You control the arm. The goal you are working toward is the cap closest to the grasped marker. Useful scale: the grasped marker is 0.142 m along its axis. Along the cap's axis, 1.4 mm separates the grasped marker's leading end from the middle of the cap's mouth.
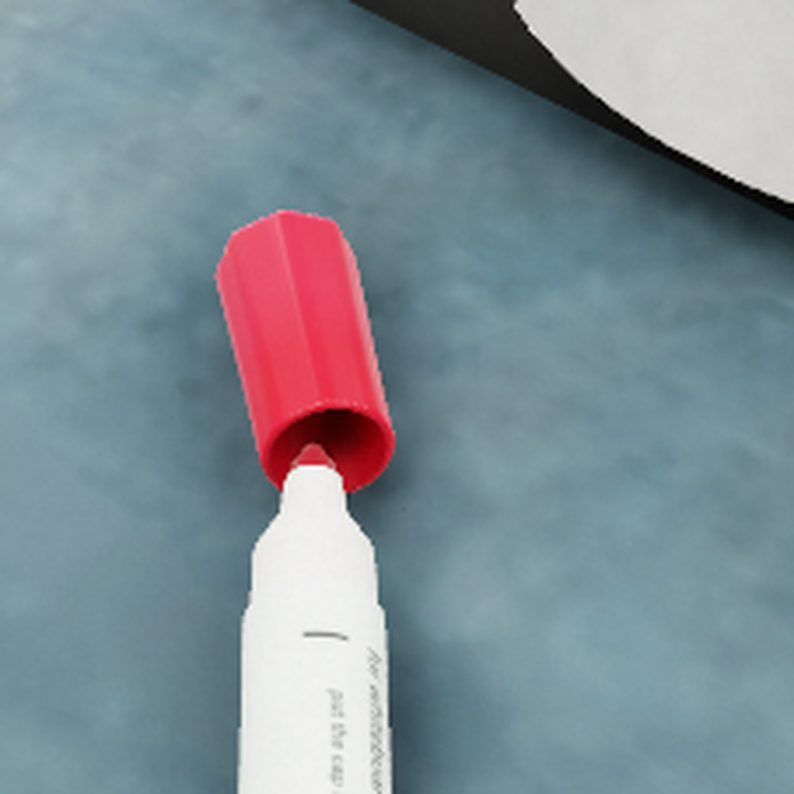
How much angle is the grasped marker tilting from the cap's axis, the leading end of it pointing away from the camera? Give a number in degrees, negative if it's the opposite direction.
+4
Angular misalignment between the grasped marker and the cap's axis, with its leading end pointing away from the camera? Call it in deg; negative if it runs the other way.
+4
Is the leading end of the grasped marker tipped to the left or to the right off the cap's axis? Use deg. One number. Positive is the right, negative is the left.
+8
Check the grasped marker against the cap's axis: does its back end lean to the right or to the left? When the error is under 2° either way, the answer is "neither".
left
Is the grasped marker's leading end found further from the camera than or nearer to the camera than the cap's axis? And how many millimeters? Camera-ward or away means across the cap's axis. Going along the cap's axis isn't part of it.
nearer, 2.7 mm
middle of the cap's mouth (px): [328, 453]
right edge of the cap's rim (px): [386, 439]
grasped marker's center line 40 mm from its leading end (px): [314, 728]
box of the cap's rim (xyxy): [269, 409, 386, 494]
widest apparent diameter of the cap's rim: 120 px
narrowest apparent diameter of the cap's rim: 83 px
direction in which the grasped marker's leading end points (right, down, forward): [-0.01, -0.80, 0.61]
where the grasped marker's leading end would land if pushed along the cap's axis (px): [311, 439]
